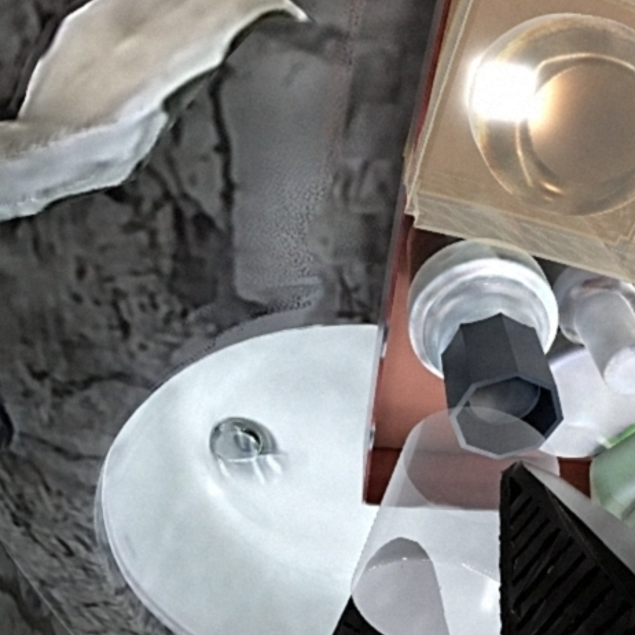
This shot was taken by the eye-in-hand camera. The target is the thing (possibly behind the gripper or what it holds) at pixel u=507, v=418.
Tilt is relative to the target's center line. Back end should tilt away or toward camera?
away
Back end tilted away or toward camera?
toward
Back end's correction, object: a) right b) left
a
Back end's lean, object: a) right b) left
b
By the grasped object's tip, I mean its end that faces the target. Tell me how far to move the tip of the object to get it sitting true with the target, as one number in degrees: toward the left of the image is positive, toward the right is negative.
16°
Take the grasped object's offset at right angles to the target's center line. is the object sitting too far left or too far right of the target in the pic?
too far left
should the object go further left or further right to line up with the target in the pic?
further right
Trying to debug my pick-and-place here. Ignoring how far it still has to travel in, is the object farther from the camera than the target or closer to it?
Closer
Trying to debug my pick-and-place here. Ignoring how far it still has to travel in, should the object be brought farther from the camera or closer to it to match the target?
Farther
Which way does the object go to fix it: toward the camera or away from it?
Away from the camera, 2.7 mm.
